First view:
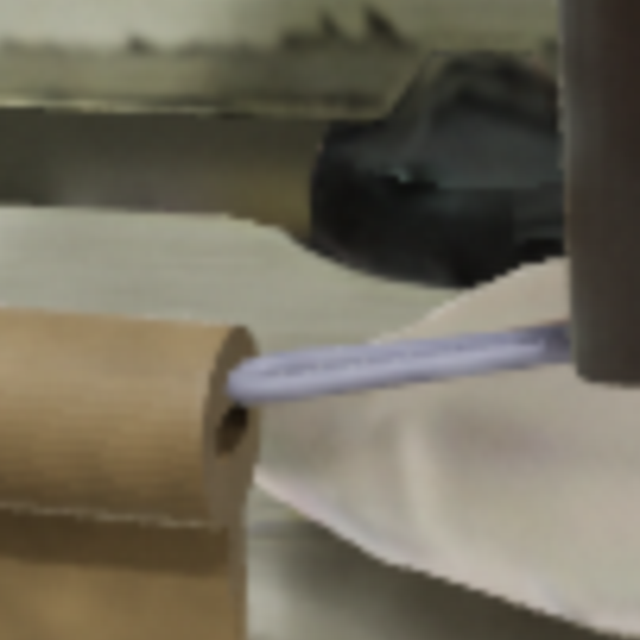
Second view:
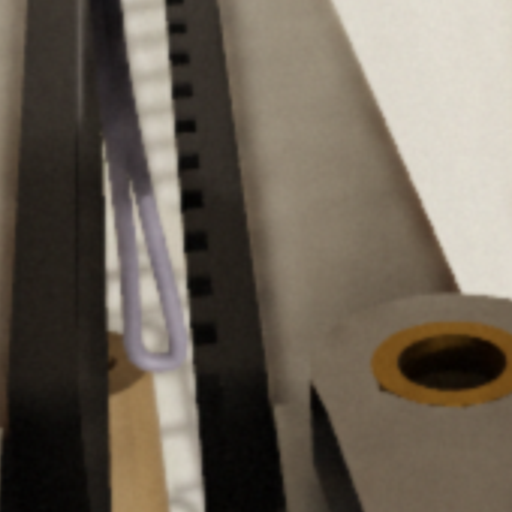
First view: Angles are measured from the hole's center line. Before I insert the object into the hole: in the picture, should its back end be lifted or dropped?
Dropped

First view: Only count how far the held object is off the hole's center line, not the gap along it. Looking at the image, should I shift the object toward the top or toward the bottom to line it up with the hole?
Shift it toward the bottom of the image.

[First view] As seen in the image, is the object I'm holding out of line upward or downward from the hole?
upward

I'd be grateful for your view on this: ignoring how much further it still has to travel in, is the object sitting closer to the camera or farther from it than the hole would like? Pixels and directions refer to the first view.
closer

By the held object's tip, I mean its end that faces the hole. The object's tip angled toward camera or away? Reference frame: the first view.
away
